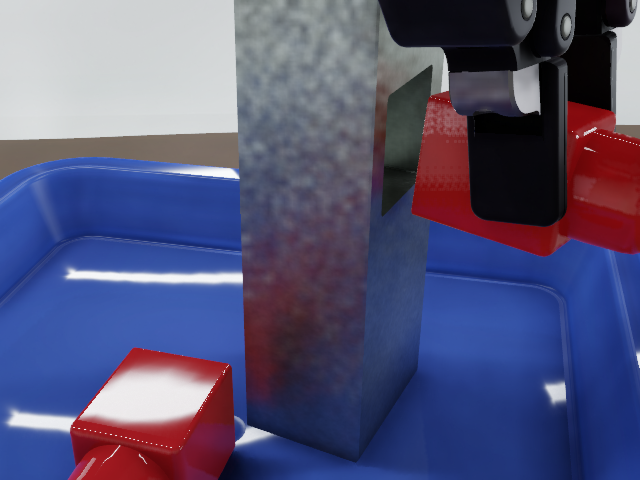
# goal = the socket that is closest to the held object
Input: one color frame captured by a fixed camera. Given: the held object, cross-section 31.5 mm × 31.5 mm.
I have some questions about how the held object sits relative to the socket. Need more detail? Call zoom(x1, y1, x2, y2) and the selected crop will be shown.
zoom(260, 0, 640, 380)
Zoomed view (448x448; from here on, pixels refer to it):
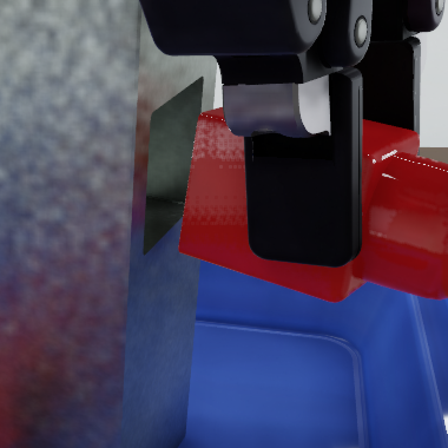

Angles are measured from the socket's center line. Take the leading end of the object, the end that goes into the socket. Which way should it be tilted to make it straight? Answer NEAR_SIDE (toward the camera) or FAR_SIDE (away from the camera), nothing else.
NEAR_SIDE

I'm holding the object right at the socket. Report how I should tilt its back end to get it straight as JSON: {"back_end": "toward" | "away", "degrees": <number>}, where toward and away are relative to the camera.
{"back_end": "away", "degrees": 9}

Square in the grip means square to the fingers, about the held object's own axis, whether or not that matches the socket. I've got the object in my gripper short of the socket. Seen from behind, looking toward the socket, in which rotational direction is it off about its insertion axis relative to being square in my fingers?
Clockwise

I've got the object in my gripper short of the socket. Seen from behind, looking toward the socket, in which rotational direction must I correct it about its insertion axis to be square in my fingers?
Counter-clockwise

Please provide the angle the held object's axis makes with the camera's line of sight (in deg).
66°

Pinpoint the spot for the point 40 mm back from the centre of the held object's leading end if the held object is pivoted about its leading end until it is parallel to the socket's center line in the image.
(403, 205)

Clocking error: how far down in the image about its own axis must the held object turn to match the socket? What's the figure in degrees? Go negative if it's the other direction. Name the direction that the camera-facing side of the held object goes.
+7

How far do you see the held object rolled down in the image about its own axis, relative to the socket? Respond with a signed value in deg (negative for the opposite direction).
-7

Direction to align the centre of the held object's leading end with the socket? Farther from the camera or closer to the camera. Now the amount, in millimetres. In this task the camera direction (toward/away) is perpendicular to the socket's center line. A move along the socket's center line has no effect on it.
Farther, 1 mm

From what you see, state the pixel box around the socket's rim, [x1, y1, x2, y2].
[142, 74, 204, 257]

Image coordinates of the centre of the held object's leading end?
(221, 172)

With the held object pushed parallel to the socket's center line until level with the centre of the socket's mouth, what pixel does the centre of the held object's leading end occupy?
(173, 163)

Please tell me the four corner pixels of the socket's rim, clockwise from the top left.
(150, 113), (204, 74), (193, 205), (142, 257)

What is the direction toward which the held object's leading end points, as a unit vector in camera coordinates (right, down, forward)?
[-0.81, -0.30, 0.50]

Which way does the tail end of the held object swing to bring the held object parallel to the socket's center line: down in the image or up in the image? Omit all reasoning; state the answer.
Up

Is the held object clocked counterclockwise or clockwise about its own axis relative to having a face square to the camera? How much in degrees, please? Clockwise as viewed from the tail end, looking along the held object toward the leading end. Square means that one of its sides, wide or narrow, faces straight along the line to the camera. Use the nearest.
Counterclockwise, 17°

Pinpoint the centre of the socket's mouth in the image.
(174, 163)

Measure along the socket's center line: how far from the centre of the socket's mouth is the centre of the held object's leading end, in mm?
11 mm

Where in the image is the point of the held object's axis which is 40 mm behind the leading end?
(394, 219)

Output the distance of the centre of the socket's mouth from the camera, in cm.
23.1 cm
